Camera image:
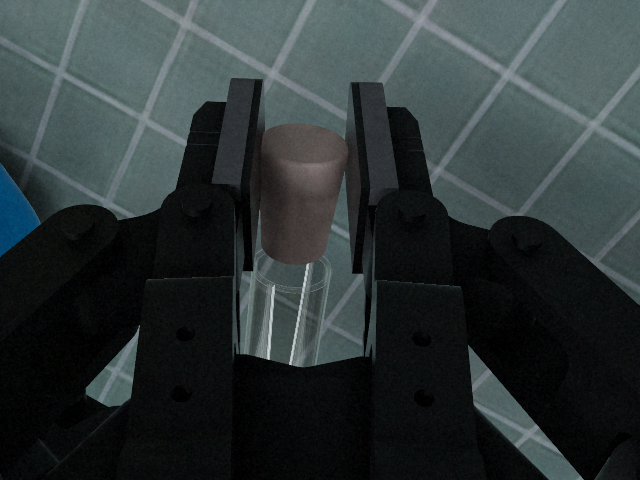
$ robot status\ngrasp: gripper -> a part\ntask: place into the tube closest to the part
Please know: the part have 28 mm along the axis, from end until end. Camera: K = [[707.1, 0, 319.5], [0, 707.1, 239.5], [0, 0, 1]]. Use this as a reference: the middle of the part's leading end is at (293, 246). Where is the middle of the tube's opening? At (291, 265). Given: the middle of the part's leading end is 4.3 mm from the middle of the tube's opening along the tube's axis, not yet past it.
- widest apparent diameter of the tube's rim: 71 px
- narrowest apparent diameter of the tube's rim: 39 px
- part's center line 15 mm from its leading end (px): (299, 192)
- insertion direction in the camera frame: [-0.12, 0.84, 0.52]
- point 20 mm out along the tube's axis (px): (301, 191)
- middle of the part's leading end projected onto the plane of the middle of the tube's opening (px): (291, 261)
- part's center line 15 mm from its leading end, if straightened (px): (300, 190)
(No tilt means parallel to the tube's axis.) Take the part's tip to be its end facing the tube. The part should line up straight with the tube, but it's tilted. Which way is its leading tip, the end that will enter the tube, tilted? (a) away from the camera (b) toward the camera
a
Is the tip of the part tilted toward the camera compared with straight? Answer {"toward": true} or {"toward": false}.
{"toward": false}
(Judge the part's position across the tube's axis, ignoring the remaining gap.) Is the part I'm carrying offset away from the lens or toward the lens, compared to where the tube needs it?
It's offset away from the lens.
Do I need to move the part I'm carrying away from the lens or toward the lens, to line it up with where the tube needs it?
I need to move it toward the lens.
